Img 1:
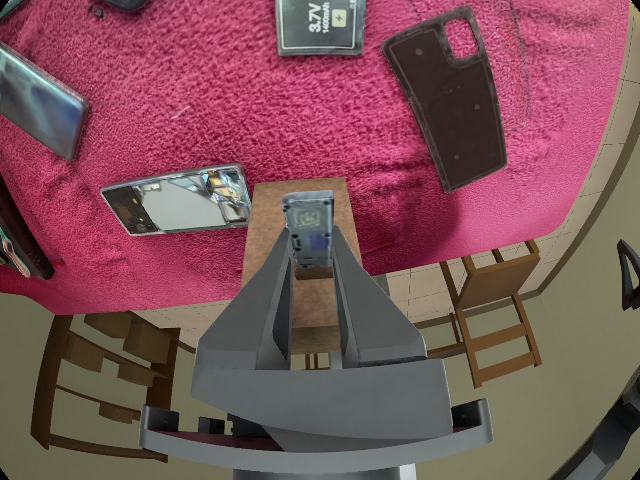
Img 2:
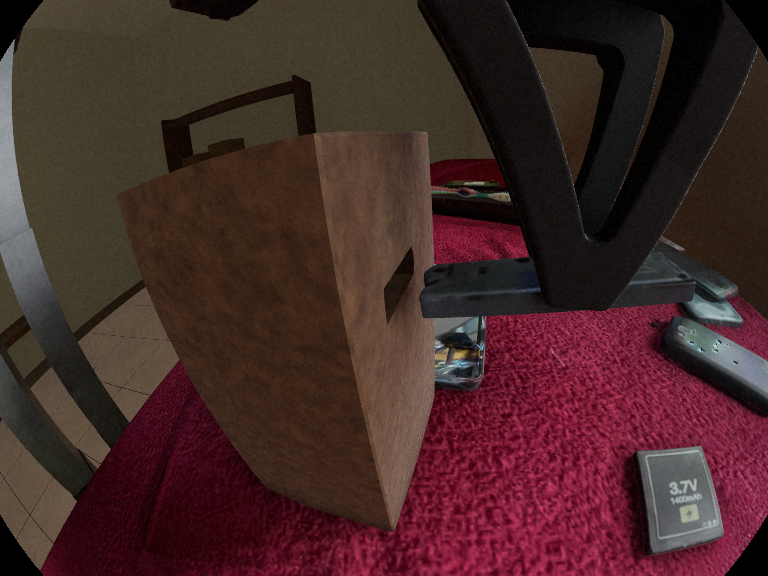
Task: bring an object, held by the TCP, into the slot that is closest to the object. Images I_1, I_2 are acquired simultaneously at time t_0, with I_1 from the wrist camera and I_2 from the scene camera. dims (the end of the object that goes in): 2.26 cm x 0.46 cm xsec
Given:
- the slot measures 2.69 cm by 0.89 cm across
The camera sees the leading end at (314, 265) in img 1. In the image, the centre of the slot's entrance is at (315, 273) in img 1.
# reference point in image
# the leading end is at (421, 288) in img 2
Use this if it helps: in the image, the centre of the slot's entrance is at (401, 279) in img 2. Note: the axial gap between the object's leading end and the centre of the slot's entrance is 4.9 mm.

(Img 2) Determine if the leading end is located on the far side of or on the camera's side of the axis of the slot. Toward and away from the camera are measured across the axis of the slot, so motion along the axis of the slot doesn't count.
far side
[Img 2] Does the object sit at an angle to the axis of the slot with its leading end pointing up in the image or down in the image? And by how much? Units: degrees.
7° down
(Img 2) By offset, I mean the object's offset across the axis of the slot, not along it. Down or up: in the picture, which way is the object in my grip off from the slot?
down
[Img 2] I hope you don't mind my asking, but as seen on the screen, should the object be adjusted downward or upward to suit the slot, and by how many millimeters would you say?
Upward, 1.9 mm
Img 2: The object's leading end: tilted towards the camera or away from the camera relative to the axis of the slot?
away
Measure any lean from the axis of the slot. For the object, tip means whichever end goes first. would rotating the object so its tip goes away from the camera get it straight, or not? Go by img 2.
no
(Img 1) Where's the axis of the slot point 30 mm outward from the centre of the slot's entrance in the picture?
(313, 243)
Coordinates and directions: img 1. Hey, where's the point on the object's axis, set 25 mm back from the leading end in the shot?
(312, 245)
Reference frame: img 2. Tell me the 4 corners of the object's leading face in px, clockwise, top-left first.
(426, 266), (429, 281), (415, 316), (412, 297)
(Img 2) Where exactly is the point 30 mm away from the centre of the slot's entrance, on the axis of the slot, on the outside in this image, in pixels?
(526, 287)
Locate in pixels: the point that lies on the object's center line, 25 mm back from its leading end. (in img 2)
(524, 281)
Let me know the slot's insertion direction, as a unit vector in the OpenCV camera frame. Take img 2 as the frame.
[-0.95, -0.06, 0.31]
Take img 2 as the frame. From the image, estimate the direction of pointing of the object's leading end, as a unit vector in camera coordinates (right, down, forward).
[-0.93, 0.07, 0.36]
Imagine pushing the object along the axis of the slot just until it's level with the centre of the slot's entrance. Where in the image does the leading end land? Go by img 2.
(402, 287)
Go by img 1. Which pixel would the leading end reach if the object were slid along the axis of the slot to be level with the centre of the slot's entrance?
(314, 269)
